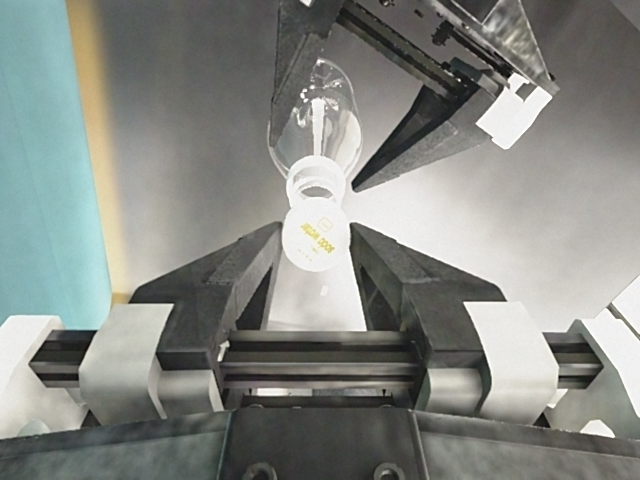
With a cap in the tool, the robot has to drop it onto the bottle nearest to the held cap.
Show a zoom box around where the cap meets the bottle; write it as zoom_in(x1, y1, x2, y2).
zoom_in(250, 160, 390, 300)
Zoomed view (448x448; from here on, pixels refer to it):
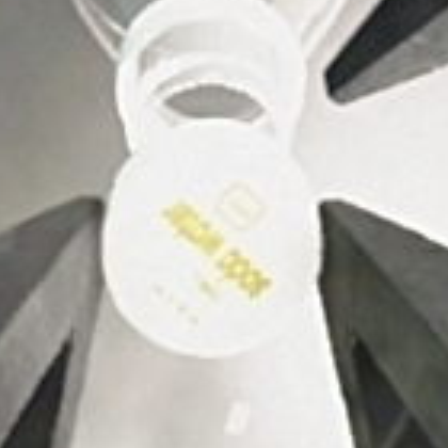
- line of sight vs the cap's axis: 14°
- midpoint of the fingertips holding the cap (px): [211, 207]
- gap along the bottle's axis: 1.52 cm
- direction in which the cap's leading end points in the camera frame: [-0.02, -0.27, 0.96]
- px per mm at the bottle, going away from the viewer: 5.4
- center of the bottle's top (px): [210, 144]
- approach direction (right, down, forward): [-0.01, -0.61, 0.79]
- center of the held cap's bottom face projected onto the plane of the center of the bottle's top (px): [210, 164]

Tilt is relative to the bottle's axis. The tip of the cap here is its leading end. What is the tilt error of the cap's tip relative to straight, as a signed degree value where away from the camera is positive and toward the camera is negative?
+22°

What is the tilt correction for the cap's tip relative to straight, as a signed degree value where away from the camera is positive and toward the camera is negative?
-22°
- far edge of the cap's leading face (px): [211, 319]
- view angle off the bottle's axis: 32°
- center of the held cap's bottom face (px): [210, 221]
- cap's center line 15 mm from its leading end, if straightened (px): [210, 284]

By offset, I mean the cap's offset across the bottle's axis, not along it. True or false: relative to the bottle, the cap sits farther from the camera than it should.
True

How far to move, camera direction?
3.8 mm toward the camera.
